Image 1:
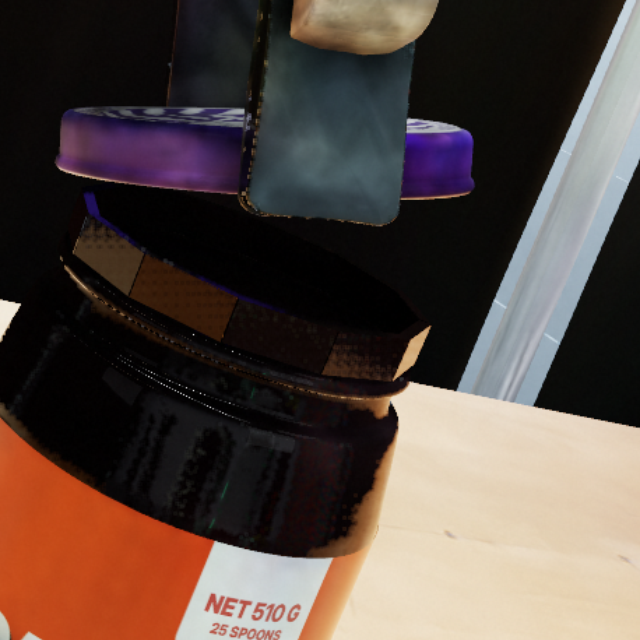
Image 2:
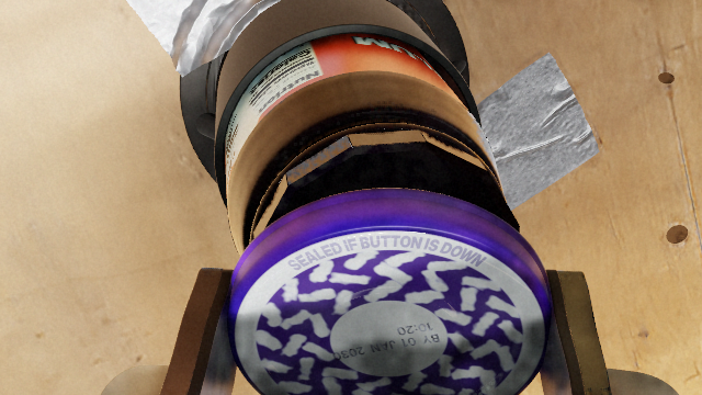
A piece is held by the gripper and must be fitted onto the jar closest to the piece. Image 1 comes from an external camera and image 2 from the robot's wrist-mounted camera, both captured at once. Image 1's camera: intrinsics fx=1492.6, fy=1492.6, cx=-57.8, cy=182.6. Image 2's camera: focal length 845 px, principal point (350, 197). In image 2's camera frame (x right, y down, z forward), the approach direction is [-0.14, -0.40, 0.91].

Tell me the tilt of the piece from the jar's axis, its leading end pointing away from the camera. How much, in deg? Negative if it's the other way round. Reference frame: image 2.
-13
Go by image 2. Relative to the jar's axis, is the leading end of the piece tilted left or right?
right
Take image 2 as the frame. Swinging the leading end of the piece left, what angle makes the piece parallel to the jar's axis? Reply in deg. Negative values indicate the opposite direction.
14
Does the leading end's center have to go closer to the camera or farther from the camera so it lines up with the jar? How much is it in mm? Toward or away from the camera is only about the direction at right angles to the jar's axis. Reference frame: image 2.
2 mm closer
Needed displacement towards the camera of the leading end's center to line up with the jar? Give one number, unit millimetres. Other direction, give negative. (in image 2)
2
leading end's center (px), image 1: (258, 176)
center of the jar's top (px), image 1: (252, 253)
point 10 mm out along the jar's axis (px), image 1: (275, 198)
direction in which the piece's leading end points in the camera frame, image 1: [-0.04, 0.99, 0.10]
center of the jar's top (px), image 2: (389, 268)
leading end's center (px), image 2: (388, 310)
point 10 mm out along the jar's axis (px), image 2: (398, 290)
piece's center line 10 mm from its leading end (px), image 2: (388, 347)
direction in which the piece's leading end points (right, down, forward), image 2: [0.02, -0.64, 0.77]
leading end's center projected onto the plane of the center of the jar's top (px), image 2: (378, 282)
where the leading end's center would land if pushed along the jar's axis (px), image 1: (231, 243)
